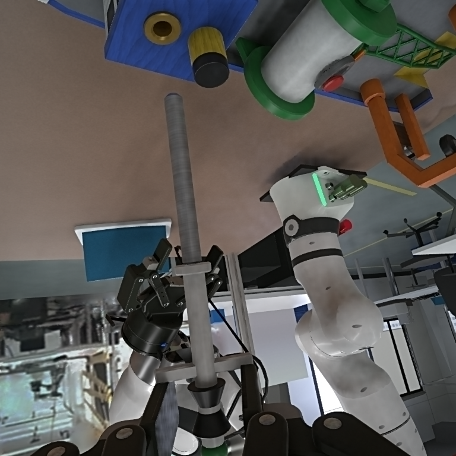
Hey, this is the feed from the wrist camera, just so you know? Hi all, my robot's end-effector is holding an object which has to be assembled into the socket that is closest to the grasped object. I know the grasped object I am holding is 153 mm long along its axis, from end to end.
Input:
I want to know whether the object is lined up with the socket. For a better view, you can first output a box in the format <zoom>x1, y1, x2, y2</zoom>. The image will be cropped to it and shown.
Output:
<zoom>60, 0, 250, 190</zoom>
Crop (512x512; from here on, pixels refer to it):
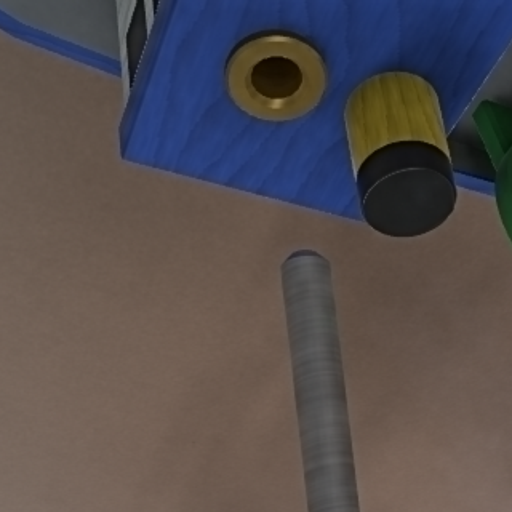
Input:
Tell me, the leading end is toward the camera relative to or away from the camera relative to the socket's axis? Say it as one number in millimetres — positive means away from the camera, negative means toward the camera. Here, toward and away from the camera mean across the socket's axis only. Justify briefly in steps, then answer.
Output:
Leading end at (304, 255), socket at (277, 82)
Gap along the axis ≈ 34.1 mm
Pushed straight in, it lands at (280, 89)
Its miss has a component of 7.6 px away from the camera
Scale that way ≈ 4.95 px/mm
Offset = 7.6 / 4.95 = 1.5 mm
Answer: 1.5
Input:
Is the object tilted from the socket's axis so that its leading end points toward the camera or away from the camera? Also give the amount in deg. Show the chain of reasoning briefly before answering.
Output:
If it were straight, the object would be seen about 51° from end-on
It's seen about 67° from end-on
Its tail end leans 67 - 51 = 16° away from the camera, so its leading end points toward the camera
Answer: Toward, 16°
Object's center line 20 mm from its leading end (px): (318, 379)
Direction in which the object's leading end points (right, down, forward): [-0.12, -0.99, 0.06]
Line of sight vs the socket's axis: 43°
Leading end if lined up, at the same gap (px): (301, 249)
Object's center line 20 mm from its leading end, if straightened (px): (319, 363)
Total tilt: 16°
